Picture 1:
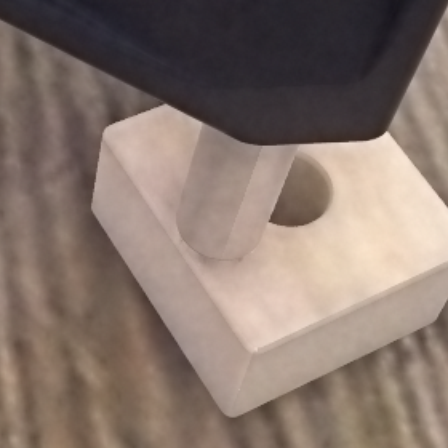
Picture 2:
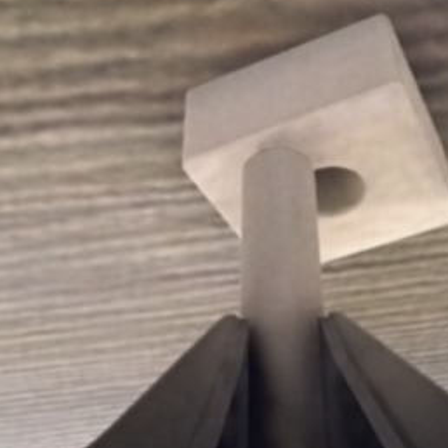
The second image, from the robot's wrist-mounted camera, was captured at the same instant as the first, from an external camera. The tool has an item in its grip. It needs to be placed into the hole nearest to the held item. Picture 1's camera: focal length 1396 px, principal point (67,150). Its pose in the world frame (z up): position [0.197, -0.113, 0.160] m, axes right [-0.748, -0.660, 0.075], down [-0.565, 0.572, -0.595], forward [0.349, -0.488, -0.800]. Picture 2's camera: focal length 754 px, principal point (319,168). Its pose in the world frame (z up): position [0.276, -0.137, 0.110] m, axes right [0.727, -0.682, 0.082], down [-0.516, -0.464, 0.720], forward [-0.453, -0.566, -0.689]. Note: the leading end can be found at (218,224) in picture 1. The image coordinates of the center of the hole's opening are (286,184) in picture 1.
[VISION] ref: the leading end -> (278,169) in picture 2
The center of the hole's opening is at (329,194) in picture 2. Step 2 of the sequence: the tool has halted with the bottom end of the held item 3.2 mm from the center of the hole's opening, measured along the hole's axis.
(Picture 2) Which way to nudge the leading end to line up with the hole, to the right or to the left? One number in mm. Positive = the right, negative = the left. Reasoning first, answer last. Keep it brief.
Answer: Leading end at (278,169), hole at (329,194)
Gap along the axis ≈ 3.2 mm
Pushed straight in, it lands at (277,151)
Its miss has a component of 48.4 px to the left
Scale that way ≈ 7.65 px/mm
Offset = 48.4 / 7.65 = 6.3 mm
=> 6.3
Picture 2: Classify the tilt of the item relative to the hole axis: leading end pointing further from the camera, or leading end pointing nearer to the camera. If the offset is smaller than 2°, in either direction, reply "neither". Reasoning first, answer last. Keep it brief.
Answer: If it were straight, the item would be seen about 46° from end-on
It's seen about 47° from end-on
Its back end leans 47 - 46 = 1° further from the camera, so its leading end points nearer to the camera
=> neither
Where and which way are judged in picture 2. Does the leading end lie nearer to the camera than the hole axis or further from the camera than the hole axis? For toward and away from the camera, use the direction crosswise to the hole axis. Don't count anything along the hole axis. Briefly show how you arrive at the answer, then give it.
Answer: Picture 2: leading end at (278,169), hole at (329,194)
Picture 1: leading end at (218,224), hole at (286,184)
Let g be the gap along the axis, d the offset away from picture 2's camera, and s the offset to the right in picture 2
s ≈ -6.3 mm
In picture 2 it looks -3.8 mm out along the axis: 0.75 g + 0.66 d + 0.03 s = -3.8
In picture 1 it looks -4.9 mm across the axis (right is positive): 0.88 d - 0.48 s = -4.9
Solving: g = 3.1 mm, d = -9.0 mm
=> Nearer
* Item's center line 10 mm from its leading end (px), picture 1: (237,168)
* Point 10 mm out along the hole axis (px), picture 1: (306,126)
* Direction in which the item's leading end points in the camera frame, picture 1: [-0.09, 0.57, 0.82]
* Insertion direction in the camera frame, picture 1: [-0.08, 0.60, 0.80]
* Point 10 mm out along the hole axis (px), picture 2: (337,253)
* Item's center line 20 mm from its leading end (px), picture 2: (280,308)
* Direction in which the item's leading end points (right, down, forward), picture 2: [-0.05, -0.73, 0.68]
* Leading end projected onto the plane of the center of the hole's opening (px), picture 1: (213,242)
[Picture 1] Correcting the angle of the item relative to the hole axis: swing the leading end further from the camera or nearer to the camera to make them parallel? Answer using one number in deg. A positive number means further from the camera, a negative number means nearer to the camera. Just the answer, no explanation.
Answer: -1
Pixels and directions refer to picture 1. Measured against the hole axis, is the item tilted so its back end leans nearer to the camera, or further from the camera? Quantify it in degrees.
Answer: Nearer, 1°
